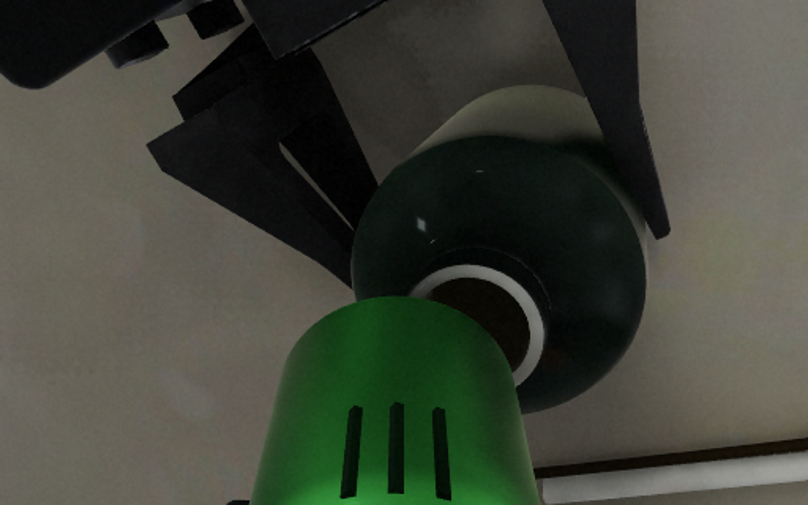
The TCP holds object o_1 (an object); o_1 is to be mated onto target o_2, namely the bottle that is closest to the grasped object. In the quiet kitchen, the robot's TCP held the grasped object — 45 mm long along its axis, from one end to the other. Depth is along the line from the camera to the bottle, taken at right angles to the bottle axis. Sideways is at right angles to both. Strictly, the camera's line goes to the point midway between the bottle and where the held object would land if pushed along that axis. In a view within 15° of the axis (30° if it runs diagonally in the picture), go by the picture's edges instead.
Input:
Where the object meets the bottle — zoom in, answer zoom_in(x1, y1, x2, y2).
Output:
zoom_in(170, 35, 640, 505)
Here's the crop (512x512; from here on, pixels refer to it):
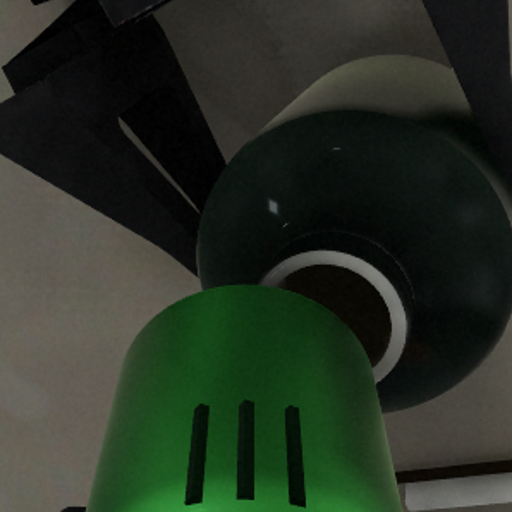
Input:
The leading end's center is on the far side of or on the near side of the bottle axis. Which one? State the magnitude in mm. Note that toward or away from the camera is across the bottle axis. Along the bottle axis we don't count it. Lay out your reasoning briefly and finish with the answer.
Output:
Leading end at [246, 398], bottle at [326, 326]
Gap along the axis ≈ 21.1 mm
Pushed straight on, it lands at [278, 336]
Its miss has a component of 29.9 px to the far side
Scale that way ≈ 5.54 px/mm
Offset = 29.9 / 5.54 = 5.4 mm
Final answer: Far side, 5.4 mm
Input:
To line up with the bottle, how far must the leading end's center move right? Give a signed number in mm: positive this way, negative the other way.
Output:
6.2
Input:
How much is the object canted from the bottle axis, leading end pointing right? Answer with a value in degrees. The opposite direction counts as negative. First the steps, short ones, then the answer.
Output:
Leading end at [246, 398]
20 mm back along its center line: [245, 489]
If it were straight, that would be at [205, 474]
The difference has a component of 41.7 px right
At about 8.18 px/mm, that's 41.7 / 8.18 = 5.1 mm
Its tail end leans asin(5.1 / 20) = 15° that way, so its leading end points left
Final answer: -15
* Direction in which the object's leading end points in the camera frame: [0.00, -0.40, 0.91]
